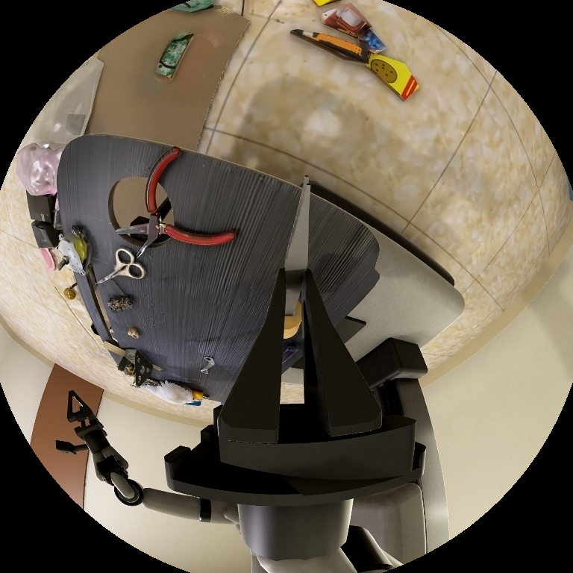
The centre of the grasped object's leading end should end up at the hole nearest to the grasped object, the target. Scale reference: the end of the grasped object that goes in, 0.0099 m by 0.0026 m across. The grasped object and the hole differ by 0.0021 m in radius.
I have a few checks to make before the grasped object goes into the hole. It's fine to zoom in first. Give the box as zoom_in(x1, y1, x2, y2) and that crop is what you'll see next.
zoom_in(250, 260, 350, 360)
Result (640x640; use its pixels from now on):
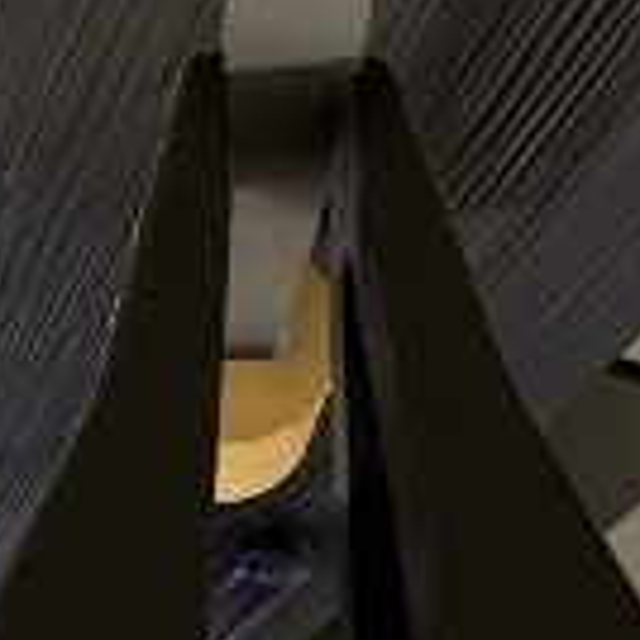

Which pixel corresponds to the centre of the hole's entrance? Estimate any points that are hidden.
(225, 333)

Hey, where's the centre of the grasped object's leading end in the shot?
(248, 334)

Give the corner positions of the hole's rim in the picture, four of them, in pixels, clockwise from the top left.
(167, 306), (283, 306), (284, 360), (167, 360)

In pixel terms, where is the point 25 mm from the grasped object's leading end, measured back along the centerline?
(260, 251)

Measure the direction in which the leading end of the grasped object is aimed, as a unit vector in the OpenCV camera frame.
[-0.04, 0.46, 0.89]

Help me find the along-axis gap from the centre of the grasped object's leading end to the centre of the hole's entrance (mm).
0.5

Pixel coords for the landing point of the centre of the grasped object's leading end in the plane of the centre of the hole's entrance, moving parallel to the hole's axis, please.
(248, 335)

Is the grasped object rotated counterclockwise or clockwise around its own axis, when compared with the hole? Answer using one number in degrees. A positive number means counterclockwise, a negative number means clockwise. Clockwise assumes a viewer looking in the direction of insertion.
2

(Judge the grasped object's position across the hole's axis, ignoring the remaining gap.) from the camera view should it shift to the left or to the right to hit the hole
to the left

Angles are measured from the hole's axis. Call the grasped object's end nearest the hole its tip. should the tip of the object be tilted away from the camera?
yes

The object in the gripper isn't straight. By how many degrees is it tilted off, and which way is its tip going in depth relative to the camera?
4°, tip toward the camera

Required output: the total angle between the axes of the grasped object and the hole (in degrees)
4
